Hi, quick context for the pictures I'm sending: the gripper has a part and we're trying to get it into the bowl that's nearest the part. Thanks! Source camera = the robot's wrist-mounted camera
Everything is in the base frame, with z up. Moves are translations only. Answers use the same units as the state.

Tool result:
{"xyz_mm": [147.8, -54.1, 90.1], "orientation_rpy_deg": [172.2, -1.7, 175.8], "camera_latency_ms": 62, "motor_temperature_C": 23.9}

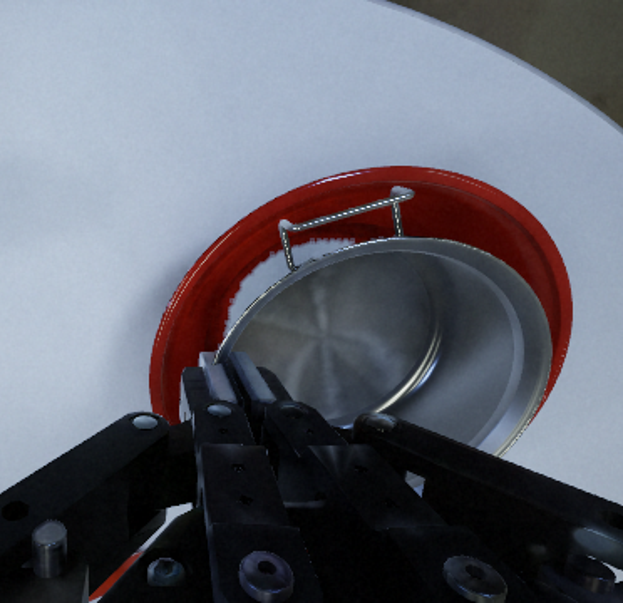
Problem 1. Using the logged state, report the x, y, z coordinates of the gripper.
[147.8, -54.1, 90.1]

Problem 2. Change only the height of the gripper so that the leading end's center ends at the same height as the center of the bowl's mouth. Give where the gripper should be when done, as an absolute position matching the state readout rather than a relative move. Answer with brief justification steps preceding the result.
Now at [147.8, -54.1, 90.1]
Move by [0.0, 0.0, -6.1]
x: 147.8 + 0.0 = 147.8
y: -54.1 + 0.0 = -54.1
z: 90.1 - 6.1 = 84.0
So: [147.8, -54.1, 84.0]
